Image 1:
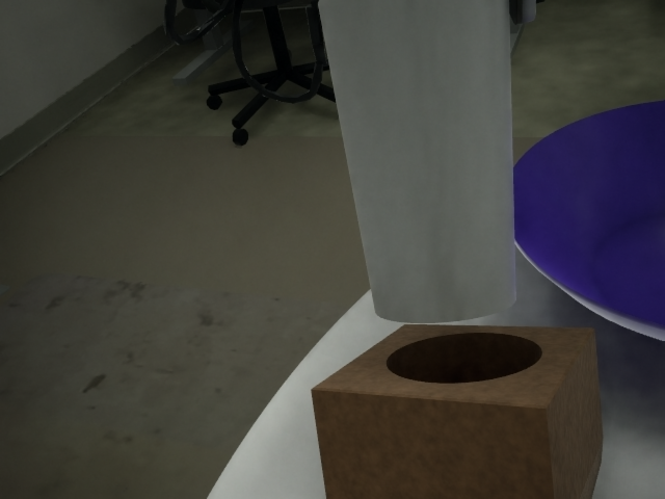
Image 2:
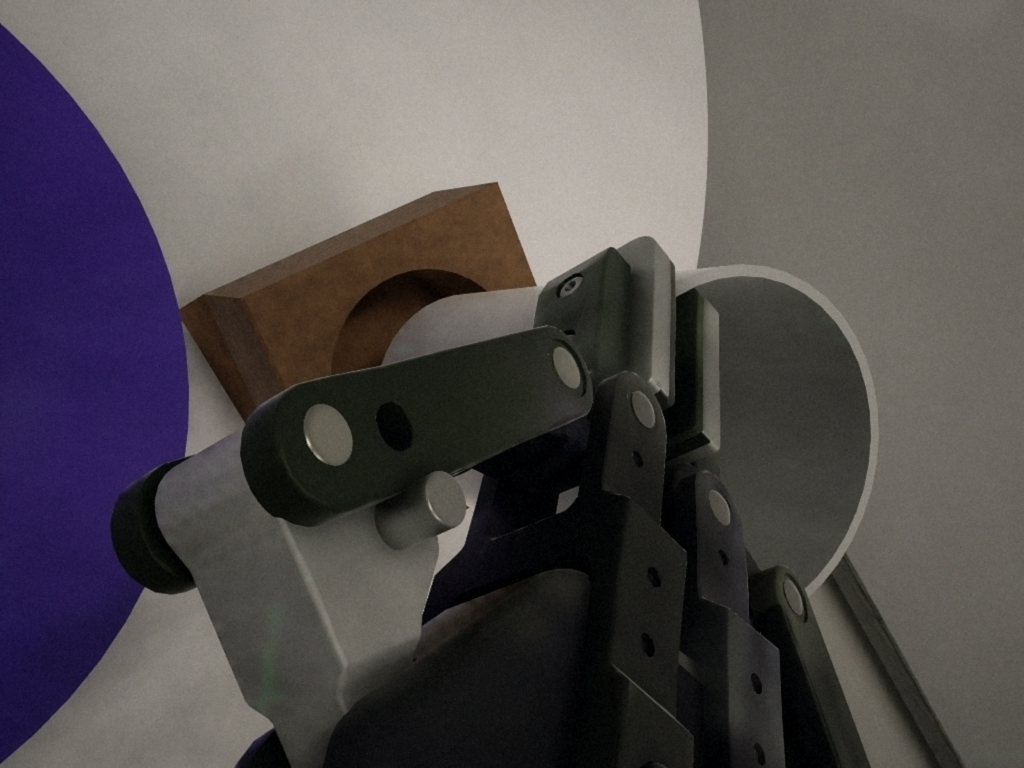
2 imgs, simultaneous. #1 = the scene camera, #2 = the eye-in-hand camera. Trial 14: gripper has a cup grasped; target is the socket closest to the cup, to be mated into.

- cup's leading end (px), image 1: (444, 304)
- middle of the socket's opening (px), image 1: (462, 355)
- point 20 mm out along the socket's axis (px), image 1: (456, 303)
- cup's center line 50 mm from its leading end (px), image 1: (430, 169)
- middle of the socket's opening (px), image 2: (429, 371)
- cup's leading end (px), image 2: (469, 391)
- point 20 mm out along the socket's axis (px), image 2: (459, 378)
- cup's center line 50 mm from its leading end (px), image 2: (562, 413)
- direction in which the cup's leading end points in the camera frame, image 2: [-0.46, -0.09, 0.89]
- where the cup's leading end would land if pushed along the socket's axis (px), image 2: (438, 384)
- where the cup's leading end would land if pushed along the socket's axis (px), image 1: (450, 355)
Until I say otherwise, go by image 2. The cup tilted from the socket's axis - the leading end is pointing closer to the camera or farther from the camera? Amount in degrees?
farther, 0.4°
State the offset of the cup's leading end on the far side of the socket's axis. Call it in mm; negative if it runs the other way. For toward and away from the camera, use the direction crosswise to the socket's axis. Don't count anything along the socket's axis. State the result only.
4
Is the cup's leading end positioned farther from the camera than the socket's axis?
yes
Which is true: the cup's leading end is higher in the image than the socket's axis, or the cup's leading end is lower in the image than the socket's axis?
lower
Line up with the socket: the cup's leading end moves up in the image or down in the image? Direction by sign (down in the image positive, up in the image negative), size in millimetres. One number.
-3
